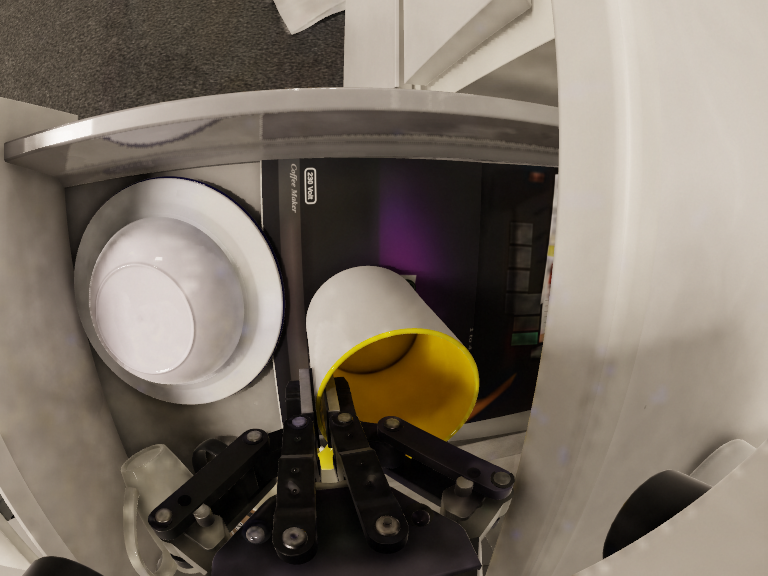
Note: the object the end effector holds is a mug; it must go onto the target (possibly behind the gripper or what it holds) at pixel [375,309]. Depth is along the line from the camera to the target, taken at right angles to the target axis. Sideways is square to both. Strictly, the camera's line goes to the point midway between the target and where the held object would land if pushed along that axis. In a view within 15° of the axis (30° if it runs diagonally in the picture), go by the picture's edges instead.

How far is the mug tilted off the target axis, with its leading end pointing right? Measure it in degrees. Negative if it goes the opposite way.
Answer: -1

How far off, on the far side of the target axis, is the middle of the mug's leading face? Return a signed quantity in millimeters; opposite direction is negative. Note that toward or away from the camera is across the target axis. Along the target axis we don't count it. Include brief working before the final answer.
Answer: Leading end at x=364, y=320, target at x=375, y=309
Gap along the axis ≈ 6.1 mm
Pushed straight on, it lands at x=362, y=317
Its miss has a component of 1.9 px to the far side
Scale that way ≈ 1.33 px/mm
Offset = 1.9 / 1.33 = 1.4 mm
=> 1.4

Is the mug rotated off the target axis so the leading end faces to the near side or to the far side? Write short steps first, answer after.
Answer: If it were straight, the mug would be seen about 22° from end-on
It's seen about 27° from end-on
Its back end leans 27 - 22 = 5° to the far side, so its leading end points to the near side
=> near side
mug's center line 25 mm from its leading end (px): x=371, y=337
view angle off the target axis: 21°
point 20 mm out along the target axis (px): x=380, y=319
